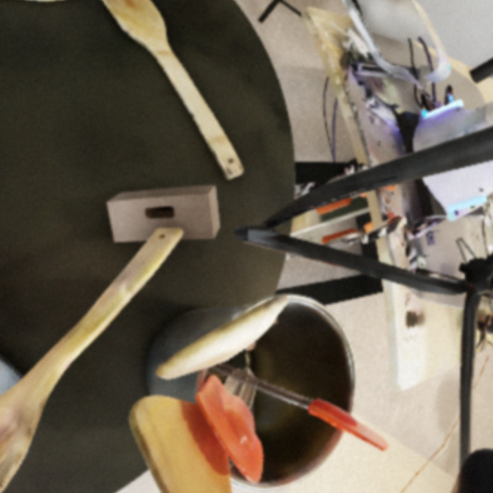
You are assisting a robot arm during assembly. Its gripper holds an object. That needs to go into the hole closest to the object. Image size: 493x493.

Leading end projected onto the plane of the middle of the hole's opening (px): [172, 229]
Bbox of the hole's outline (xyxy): [144, 205, 175, 219]
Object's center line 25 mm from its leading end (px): [159, 244]
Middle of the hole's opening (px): [159, 212]
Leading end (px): [171, 230]
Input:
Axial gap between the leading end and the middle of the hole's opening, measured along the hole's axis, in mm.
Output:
Unclear from this far: probably 0 to 25 mm. A closer look would settle it.
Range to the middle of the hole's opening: 34.5 cm
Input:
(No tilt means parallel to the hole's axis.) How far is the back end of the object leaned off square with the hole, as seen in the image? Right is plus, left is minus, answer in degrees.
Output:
-8°
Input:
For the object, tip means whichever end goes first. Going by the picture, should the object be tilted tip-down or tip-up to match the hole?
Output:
tip-down
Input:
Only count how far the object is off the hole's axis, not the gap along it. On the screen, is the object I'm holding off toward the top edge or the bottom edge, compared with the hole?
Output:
bottom
